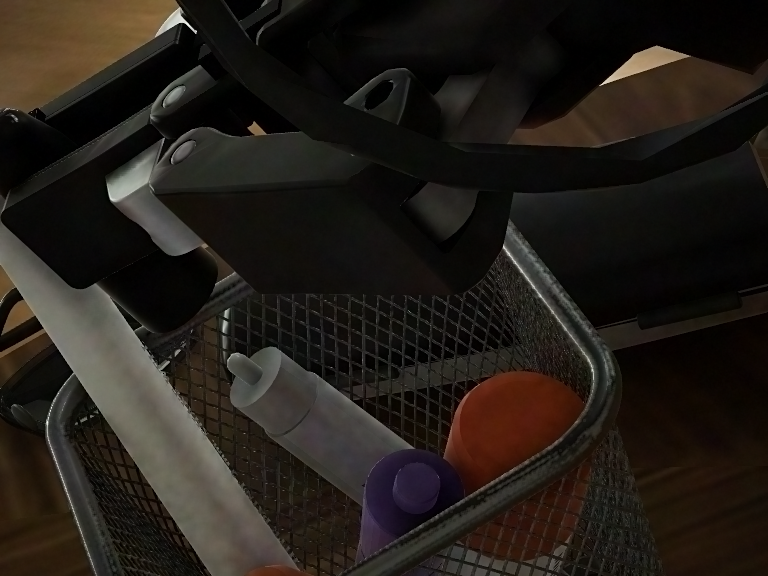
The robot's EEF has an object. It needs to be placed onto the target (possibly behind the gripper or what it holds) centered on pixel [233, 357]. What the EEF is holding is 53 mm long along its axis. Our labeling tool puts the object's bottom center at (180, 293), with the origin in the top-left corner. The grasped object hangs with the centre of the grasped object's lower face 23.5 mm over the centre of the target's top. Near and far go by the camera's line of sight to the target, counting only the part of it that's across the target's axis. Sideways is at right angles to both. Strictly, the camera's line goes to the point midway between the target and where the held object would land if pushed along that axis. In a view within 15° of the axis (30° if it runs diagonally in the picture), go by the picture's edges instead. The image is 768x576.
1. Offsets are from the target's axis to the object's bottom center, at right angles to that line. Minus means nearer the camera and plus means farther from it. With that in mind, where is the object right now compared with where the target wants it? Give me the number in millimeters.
-5.6 mm
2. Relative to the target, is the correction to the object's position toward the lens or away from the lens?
Away from the lens
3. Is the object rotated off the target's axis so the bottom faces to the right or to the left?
right
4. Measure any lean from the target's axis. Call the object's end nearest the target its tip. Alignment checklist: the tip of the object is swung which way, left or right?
right
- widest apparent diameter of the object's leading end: 98 px
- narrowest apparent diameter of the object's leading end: 51 px
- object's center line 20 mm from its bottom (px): (110, 232)
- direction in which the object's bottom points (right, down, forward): [0.60, 0.56, 0.58]
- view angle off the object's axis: 58.3 degrees
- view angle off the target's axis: 53.4 degrees
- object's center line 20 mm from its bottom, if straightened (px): (132, 217)
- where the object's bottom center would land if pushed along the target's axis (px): (233, 377)
